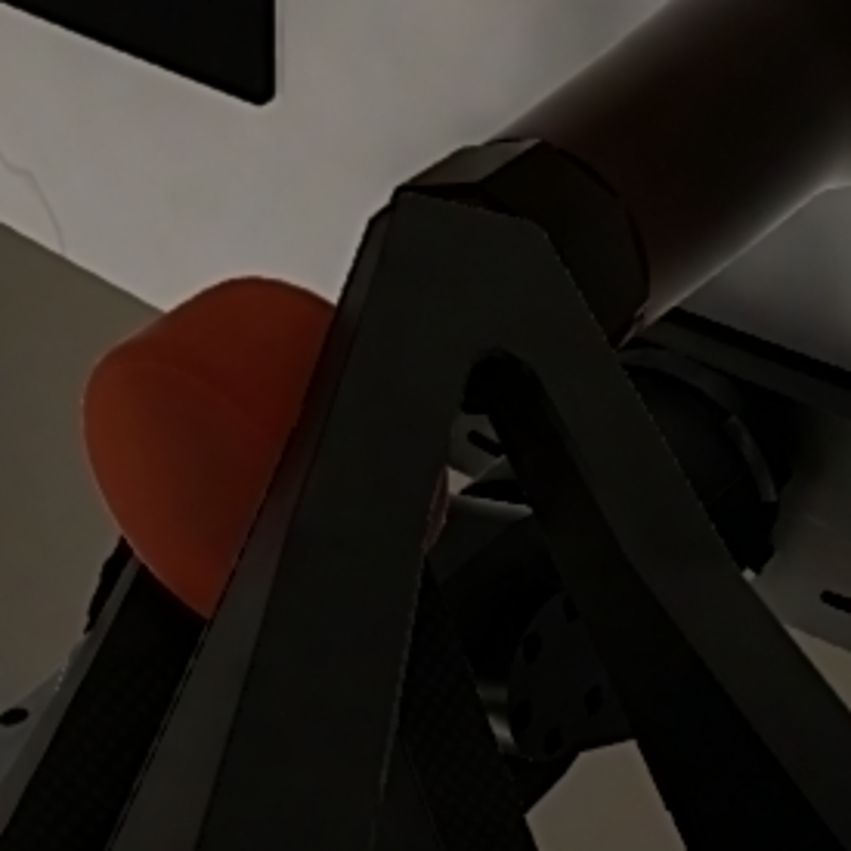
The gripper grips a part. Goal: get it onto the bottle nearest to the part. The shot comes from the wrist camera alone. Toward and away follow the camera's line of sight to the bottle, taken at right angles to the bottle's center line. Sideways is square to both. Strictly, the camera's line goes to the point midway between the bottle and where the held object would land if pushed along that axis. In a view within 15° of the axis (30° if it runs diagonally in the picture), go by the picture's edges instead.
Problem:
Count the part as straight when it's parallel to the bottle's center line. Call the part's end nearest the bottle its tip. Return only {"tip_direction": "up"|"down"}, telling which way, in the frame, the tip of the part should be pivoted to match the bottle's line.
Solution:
{"tip_direction": "down"}

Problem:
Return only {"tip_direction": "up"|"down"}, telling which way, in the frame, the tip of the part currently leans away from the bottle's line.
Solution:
{"tip_direction": "up"}

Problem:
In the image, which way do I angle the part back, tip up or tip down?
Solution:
Tip down

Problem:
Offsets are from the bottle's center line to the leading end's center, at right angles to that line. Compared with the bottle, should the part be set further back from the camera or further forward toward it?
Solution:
Further forward
